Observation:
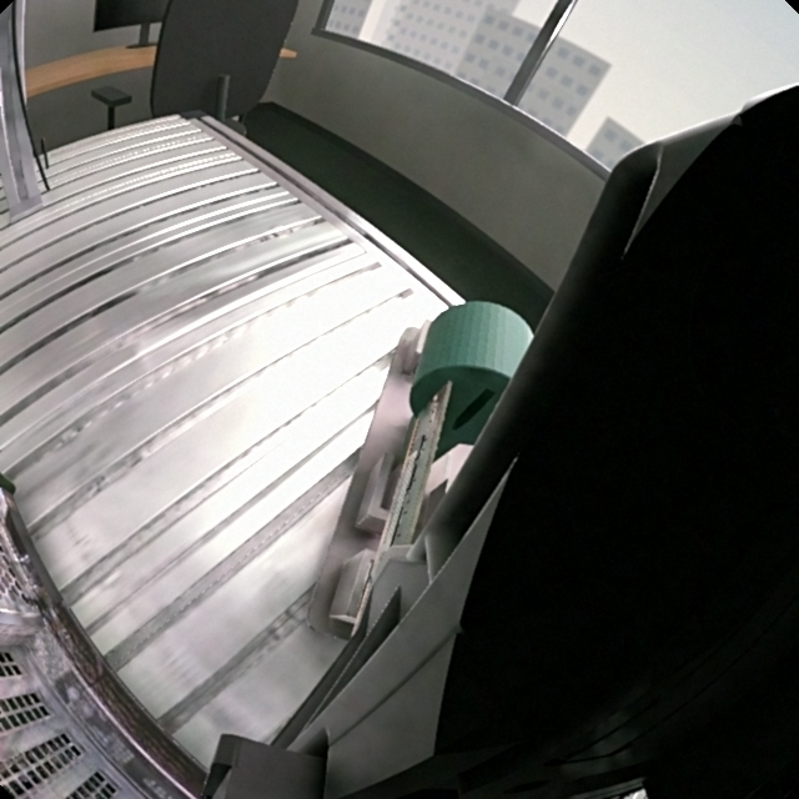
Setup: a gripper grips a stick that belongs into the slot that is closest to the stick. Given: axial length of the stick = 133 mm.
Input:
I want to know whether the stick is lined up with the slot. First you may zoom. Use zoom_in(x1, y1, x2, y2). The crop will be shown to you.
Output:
zoom_in(290, 260, 580, 550)
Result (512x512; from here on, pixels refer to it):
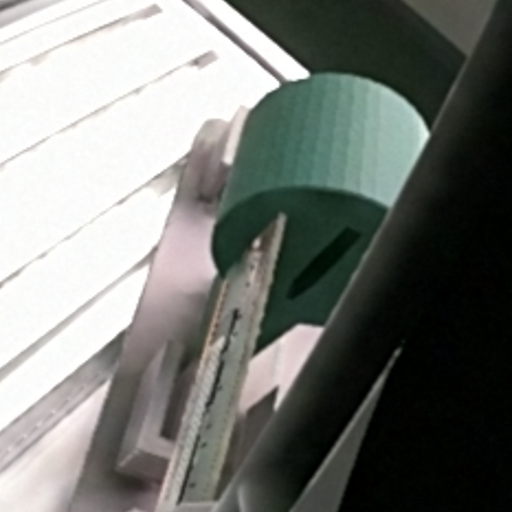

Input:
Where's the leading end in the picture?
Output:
(254, 245)

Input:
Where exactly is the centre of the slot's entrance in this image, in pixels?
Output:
(319, 267)

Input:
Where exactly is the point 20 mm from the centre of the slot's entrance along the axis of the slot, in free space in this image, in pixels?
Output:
(307, 338)

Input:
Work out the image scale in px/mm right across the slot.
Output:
4.2

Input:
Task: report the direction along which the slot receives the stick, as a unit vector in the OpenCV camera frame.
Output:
[0.23, -0.76, 0.60]

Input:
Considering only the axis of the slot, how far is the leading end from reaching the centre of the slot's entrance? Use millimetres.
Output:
2.4 mm

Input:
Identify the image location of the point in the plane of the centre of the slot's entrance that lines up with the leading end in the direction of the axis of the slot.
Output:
(255, 237)

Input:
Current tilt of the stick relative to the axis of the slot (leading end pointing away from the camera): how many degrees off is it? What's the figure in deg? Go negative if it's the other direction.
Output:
-6

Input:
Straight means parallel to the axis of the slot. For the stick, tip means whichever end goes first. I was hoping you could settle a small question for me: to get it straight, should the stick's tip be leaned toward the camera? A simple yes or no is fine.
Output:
No

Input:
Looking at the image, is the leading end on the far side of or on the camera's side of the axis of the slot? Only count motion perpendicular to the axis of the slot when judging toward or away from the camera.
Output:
camera's side

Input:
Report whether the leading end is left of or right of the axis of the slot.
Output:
left

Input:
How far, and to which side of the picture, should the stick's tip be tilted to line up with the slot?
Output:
2° to the left

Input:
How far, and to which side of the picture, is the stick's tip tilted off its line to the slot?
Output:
2° to the right
